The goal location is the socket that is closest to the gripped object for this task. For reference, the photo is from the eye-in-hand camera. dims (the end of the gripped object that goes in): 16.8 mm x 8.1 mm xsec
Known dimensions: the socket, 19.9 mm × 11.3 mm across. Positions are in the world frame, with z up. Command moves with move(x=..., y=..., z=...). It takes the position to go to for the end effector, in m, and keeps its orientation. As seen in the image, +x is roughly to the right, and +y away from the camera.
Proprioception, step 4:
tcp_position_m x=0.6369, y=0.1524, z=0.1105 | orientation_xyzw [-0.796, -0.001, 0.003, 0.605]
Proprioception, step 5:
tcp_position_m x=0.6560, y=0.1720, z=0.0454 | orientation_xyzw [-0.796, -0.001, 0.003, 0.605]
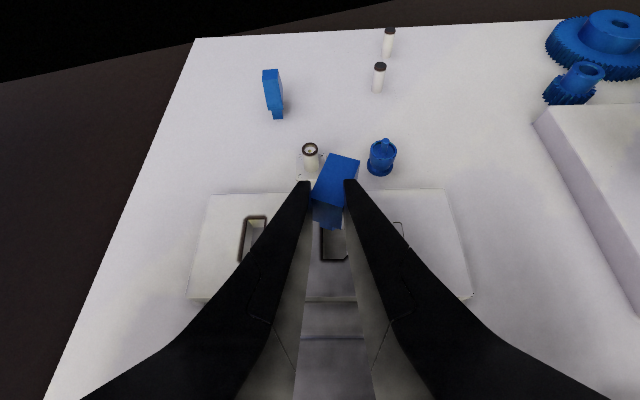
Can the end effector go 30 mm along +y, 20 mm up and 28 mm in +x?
move(x=0.6840, y=0.2020, z=0.0654)
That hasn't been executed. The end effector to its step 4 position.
move(x=0.6369, y=0.1524, z=0.1105)
